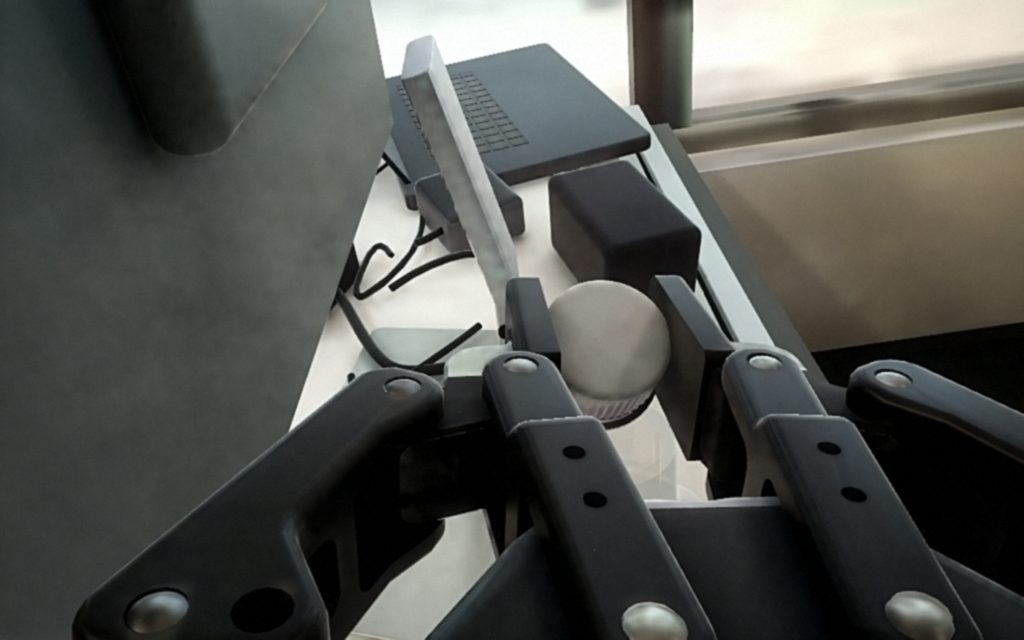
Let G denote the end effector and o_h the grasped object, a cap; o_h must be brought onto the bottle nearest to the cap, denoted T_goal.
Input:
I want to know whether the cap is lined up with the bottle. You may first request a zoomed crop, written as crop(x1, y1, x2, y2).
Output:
crop(400, 210, 730, 540)
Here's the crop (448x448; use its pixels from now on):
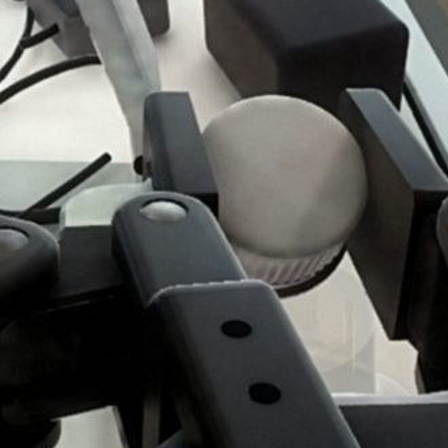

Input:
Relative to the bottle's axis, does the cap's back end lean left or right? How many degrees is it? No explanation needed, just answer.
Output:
Right, 12°

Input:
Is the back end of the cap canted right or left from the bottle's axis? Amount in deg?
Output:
Right, 12°

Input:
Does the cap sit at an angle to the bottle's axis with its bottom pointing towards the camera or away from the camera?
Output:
Away

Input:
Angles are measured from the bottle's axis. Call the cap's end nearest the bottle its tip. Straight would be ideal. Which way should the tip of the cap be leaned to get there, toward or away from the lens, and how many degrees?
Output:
Toward the lens, 29°

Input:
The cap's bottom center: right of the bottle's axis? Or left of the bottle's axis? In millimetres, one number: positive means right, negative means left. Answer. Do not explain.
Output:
-3

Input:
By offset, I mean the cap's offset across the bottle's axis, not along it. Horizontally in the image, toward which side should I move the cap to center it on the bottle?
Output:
The right.

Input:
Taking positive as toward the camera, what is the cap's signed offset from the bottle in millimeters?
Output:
-3 mm

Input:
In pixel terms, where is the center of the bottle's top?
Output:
(289, 316)

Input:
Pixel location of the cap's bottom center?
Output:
(261, 216)

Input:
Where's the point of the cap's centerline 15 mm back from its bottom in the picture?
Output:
(279, 175)

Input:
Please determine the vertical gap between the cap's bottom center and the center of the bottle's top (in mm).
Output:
18 mm

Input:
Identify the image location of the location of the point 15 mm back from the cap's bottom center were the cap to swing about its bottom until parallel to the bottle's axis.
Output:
(256, 136)

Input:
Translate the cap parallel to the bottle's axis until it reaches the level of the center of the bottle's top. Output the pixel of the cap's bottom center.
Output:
(268, 302)

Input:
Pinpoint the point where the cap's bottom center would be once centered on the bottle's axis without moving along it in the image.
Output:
(284, 229)
